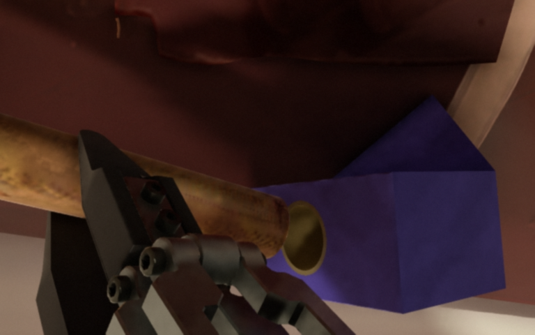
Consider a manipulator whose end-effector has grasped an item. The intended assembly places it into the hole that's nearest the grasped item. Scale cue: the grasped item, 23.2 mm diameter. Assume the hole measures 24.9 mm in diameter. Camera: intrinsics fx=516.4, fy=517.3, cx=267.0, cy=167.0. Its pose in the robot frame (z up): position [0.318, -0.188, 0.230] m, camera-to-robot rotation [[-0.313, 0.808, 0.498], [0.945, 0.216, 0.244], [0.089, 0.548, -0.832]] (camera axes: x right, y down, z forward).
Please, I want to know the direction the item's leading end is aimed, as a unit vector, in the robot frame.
[0.22, 0.95, -0.21]
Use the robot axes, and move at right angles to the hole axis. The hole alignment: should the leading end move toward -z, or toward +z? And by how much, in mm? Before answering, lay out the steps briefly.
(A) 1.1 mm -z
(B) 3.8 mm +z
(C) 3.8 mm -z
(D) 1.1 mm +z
Move toward the bottom of the picture ≈ 4.8 mm, along [0.71, 0.27, 0.66]
Move away from the viewer ≈ -1.0 mm, along [0.71, -0.31, -0.63]
z: 4.8 × 0.66 + -1.0 × -0.63 = 3.8 mm
=> B
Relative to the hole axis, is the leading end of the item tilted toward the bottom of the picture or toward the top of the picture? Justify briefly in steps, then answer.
Leading end at (272, 227)
50 mm back along its center line: (147, 194)
If it were straight, that would be at (144, 238)
The difference has a component of 43.6 px toward the top of the picture
At about 3.13 px/mm, that's 43.6 / 3.13 = 13.9 mm
Its back end leans asin(13.9 / 50) = 16° that way, so its leading end points toward the bottom of the picture
=> down
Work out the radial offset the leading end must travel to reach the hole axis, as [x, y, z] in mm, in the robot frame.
[2.7, 1.6, 3.7]
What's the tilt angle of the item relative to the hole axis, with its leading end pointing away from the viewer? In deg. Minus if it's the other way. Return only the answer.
-1
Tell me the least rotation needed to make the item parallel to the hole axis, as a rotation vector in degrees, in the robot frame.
[-12, 5, 10]
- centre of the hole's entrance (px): (301, 237)
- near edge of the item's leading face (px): (291, 225)
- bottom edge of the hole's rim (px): (304, 270)
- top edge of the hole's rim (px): (298, 205)
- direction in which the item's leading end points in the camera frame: [0.81, 0.27, 0.51]
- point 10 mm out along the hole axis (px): (280, 239)
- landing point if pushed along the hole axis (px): (298, 225)
